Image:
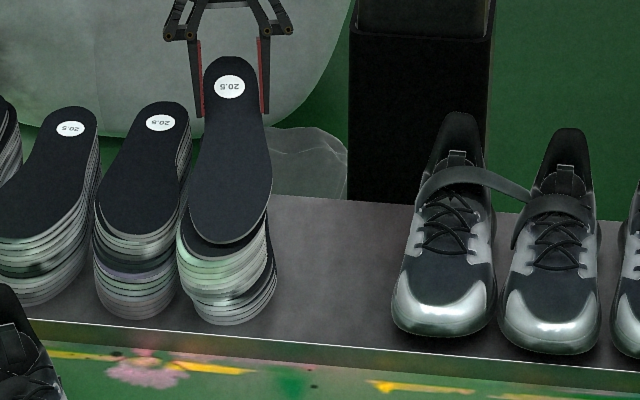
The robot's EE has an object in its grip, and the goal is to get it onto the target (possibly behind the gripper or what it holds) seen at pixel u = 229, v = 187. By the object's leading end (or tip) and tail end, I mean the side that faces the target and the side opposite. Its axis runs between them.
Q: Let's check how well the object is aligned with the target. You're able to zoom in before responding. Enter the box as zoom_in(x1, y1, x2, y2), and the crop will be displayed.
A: zoom_in(40, 0, 410, 370)
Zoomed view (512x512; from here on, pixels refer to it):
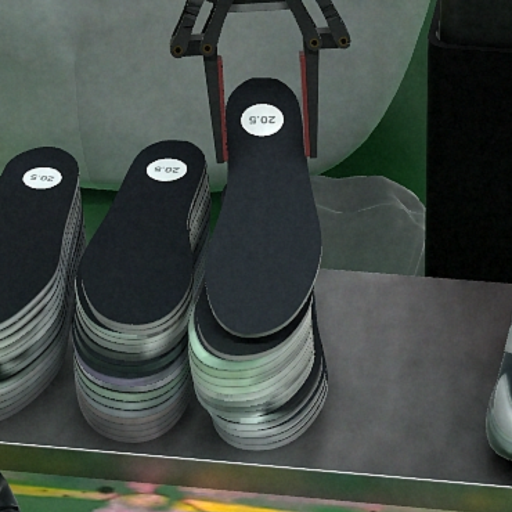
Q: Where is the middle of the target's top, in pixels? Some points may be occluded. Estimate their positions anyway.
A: (262, 259)
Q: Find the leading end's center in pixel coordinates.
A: (269, 205)
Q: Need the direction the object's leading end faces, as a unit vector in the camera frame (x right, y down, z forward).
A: [-0.01, 0.62, 0.78]
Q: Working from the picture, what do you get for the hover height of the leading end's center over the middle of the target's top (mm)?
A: 39.7 mm
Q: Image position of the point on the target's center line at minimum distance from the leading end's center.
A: (261, 209)
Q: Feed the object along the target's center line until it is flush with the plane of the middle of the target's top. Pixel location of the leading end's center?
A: (271, 254)
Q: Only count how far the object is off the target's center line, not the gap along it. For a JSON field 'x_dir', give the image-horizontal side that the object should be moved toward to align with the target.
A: left
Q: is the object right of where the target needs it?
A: yes
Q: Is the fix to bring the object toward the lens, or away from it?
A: Toward the lens, 5.3 mm.
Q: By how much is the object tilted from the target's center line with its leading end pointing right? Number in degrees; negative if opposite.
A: 0
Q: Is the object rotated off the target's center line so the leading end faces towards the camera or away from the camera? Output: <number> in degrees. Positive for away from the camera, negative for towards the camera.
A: +18
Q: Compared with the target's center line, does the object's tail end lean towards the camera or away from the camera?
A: Towards
